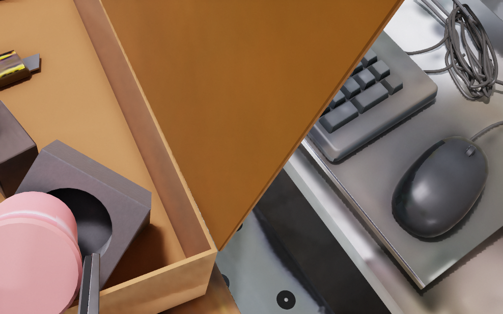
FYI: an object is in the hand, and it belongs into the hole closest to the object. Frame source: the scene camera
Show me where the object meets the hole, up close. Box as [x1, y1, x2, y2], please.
[0, 134, 180, 314]
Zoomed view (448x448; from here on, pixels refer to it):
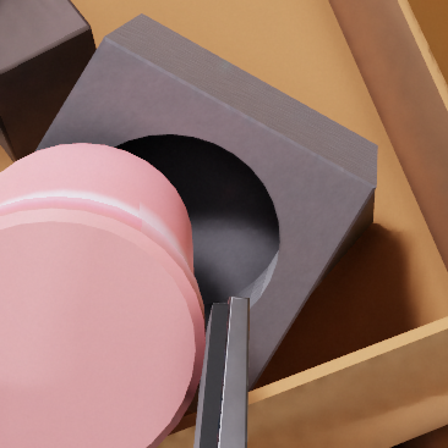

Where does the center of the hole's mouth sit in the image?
(169, 239)

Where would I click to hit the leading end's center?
(81, 246)

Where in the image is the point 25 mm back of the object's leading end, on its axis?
(71, 278)

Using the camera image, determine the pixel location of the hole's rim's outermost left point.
(54, 244)

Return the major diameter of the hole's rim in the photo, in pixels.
225

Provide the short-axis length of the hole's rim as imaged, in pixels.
207

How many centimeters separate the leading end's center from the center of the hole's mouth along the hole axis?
0.45 cm

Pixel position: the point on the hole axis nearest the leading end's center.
(166, 244)

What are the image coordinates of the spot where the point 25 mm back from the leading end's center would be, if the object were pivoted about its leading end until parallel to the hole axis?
(56, 277)

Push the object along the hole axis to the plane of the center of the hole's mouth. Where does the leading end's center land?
(85, 241)

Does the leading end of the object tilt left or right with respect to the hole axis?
Left

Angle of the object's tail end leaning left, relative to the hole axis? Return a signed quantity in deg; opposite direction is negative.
-7

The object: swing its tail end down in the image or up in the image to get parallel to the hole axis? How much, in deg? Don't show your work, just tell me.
1° up
